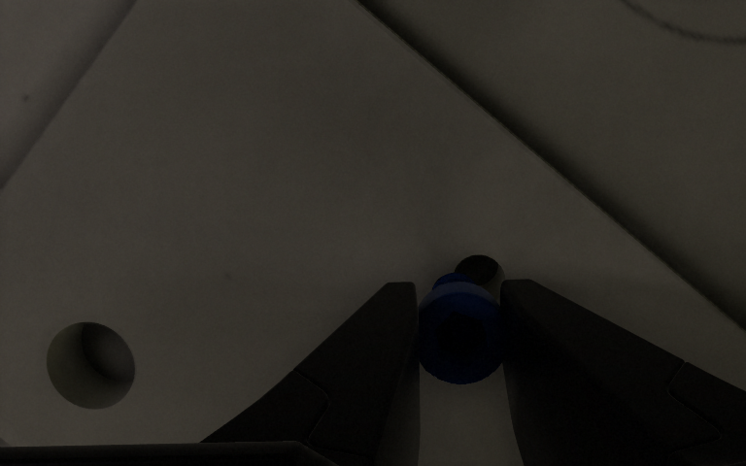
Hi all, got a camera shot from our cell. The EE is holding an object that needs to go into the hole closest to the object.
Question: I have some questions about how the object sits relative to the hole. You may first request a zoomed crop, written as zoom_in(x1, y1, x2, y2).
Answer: zoom_in(380, 230, 540, 390)
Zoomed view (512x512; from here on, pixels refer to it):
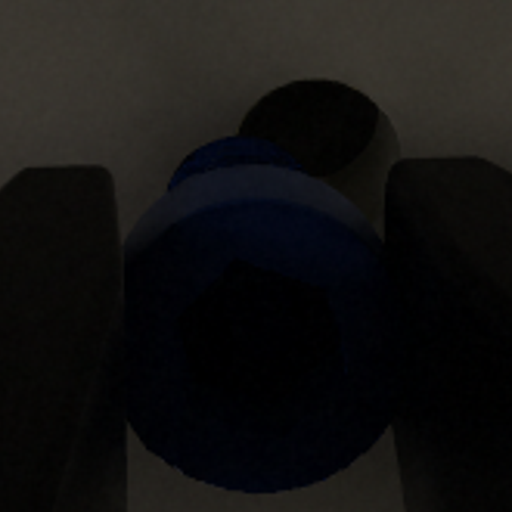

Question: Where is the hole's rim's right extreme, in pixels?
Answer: (399, 163)

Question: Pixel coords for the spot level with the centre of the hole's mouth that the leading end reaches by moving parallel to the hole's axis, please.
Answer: (239, 199)

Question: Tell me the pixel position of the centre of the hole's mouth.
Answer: (315, 161)

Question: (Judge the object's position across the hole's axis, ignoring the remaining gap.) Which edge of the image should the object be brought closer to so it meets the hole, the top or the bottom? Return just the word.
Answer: top

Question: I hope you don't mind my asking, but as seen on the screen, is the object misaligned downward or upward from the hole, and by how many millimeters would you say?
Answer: Downward, 2.2 mm

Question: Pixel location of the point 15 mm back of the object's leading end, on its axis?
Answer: (248, 275)

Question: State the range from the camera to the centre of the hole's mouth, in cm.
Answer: 13.2 cm

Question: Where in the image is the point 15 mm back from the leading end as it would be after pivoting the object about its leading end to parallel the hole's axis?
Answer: (247, 288)

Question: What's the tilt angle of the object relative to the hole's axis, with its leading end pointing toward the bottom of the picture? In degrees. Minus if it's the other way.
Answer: 3

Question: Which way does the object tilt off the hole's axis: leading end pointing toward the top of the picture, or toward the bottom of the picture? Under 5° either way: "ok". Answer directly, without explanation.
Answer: ok

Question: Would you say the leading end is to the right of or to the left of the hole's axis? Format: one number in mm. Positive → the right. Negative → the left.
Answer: -4.1

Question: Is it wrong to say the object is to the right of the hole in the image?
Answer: Yes

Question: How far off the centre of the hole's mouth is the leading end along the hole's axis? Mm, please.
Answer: Can't tell exactly from nearly end-on: probably 0 to 12 mm. A side view would help.

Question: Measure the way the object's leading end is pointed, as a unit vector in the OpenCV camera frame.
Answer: [0.08, -0.13, 0.99]

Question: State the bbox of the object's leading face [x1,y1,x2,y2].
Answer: [162, 132, 317, 284]

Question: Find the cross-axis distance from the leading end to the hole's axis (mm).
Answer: 4.6
